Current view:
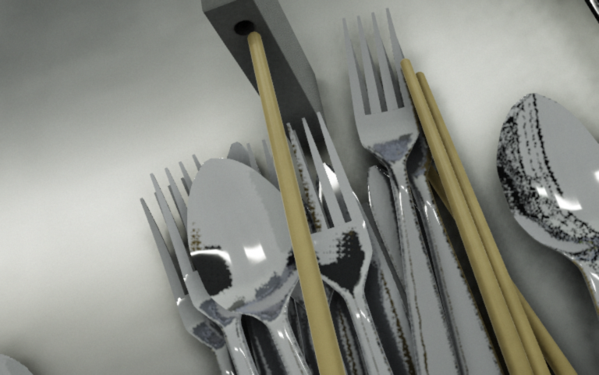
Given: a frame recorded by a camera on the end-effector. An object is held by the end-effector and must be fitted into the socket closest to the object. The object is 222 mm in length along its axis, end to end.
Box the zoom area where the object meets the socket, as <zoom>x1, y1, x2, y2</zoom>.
<zoom>210, 0, 330, 120</zoom>
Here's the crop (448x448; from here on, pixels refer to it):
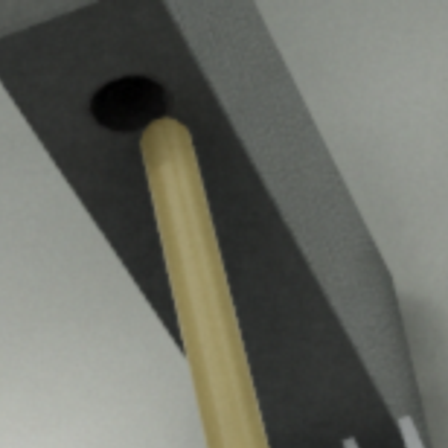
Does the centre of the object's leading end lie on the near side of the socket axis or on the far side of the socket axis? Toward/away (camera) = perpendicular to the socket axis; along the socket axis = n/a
Far side
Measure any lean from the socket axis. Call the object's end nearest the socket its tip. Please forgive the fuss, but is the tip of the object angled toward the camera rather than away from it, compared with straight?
Yes
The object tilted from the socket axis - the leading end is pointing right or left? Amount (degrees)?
Left, 2°
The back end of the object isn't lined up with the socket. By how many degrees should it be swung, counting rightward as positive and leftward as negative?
-2°
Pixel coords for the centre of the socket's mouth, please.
(129, 104)
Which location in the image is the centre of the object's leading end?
(162, 127)
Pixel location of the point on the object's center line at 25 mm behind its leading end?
(227, 404)
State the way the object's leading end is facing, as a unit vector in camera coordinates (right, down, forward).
[-0.22, -0.92, 0.33]
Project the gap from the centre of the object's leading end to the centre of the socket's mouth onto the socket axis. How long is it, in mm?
2 mm
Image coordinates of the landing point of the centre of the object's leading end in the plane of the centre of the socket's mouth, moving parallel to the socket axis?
(159, 112)
